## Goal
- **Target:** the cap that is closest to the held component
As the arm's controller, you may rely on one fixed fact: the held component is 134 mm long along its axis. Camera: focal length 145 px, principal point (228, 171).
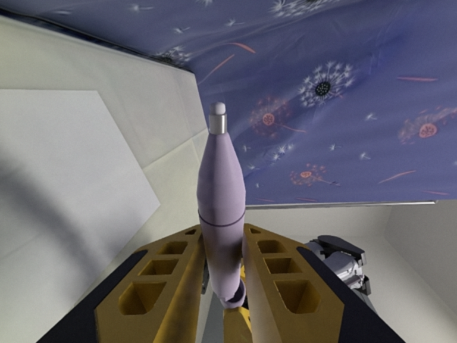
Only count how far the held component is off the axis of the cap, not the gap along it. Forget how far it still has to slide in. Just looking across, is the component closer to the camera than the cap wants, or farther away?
closer
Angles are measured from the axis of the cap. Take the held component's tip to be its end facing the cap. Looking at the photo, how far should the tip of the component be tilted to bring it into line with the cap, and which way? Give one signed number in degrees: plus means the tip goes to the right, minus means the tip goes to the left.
-3°
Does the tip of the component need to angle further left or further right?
Further left
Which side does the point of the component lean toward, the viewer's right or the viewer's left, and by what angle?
The viewer's right, 3°
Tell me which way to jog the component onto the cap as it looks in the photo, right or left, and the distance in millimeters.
Right, 6 millimeters
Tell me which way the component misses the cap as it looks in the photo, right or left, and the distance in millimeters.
Left, 6 millimeters
